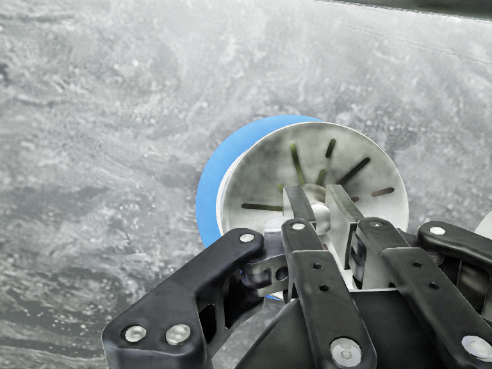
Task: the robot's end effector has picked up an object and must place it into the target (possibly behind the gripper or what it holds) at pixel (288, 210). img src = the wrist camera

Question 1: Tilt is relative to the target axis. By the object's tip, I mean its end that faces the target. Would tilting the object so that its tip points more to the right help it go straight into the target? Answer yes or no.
yes

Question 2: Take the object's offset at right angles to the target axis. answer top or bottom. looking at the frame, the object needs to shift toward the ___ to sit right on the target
bottom

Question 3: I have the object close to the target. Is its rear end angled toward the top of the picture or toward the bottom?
Top

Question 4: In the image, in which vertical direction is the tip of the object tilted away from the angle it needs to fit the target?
Down

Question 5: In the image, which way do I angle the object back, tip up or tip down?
Tip up

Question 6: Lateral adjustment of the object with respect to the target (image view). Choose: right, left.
Left

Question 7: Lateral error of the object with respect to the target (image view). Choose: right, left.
Right

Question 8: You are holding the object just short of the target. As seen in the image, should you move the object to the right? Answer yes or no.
No
